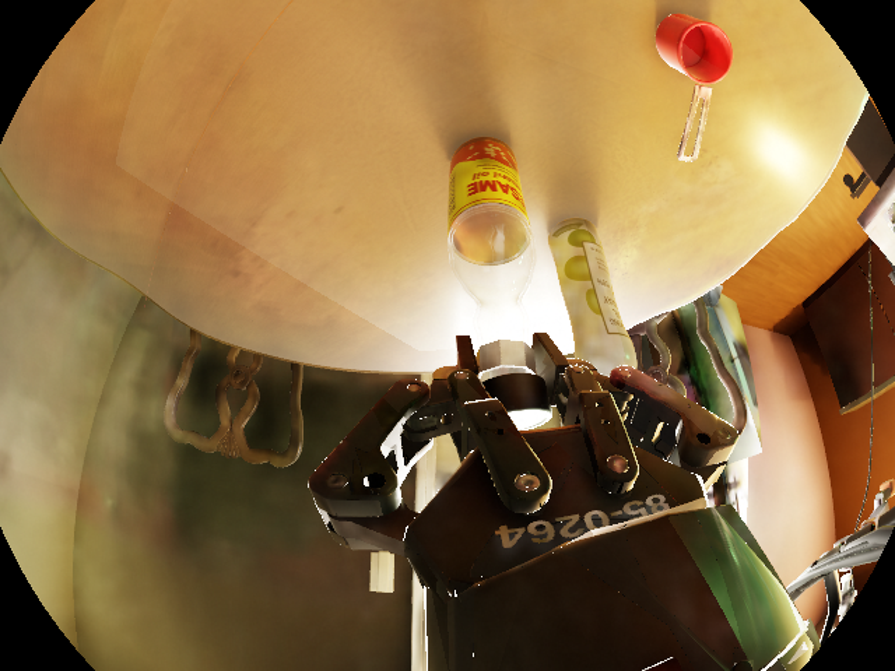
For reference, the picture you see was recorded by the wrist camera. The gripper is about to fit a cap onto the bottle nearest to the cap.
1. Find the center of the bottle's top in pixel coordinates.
x=506, y=378

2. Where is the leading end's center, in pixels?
x=508, y=388

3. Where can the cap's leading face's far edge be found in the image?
x=509, y=401

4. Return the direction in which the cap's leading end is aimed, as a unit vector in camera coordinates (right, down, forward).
[-0.07, -0.84, 0.54]

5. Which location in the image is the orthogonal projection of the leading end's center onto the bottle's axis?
x=507, y=393

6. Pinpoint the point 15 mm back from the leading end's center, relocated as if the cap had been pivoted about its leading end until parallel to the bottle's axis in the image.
x=510, y=419

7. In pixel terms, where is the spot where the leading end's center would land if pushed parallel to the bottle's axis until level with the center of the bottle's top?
x=507, y=373

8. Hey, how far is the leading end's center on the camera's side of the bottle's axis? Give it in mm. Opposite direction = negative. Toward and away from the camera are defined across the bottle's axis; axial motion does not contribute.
+6

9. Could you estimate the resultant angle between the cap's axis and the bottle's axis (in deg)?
5 deg
